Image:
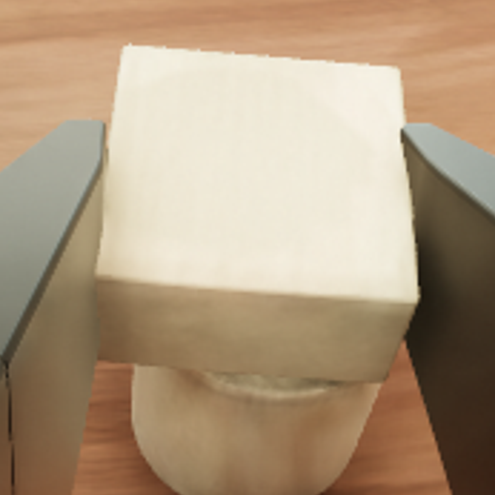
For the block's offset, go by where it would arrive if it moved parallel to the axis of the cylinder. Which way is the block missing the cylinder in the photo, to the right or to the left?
It's missing it to the left.
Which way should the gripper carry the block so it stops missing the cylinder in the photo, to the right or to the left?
It should carry it to the right.
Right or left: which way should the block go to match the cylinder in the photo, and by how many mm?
Right, 4 mm
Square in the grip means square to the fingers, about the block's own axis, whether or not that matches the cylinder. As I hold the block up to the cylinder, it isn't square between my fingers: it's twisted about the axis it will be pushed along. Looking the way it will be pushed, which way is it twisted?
Clockwise
